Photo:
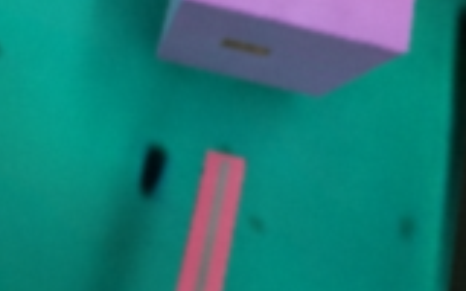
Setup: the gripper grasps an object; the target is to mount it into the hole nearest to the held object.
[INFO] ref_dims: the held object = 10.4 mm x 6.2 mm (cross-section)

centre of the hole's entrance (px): (245, 47)
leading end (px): (225, 157)
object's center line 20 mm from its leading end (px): (210, 234)
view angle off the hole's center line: 74.4°
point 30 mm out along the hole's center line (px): (223, 157)
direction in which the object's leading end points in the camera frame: [0.20, -0.84, 0.51]
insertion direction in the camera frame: [0.20, -0.93, 0.30]
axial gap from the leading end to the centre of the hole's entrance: 30.0 mm
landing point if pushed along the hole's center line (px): (247, 47)

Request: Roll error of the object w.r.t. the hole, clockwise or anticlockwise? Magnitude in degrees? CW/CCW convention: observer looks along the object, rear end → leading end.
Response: Can't tell exactly from this view: probably between 23.0° clockwise and 11.0° anticlockwise. A closer look or another angle would help.

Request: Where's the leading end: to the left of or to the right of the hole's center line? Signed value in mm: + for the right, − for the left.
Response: 0.5

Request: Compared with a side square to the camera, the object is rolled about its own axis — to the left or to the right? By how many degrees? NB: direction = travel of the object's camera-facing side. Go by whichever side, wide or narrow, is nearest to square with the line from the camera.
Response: Can't tell exactly from this view: somewhere between 6.0° left and 28.0° right. A closer look or another angle would help.

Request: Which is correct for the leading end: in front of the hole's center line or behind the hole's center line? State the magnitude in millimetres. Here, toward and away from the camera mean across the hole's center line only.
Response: Hard to tell from this view: somewhere between 9.0 mm in front and 4.0 mm behind. A closer look or another angle would help.

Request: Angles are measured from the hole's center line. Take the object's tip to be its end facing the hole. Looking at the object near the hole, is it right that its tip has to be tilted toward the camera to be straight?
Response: Yes

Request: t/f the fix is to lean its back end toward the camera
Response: false
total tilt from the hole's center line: 13.3°
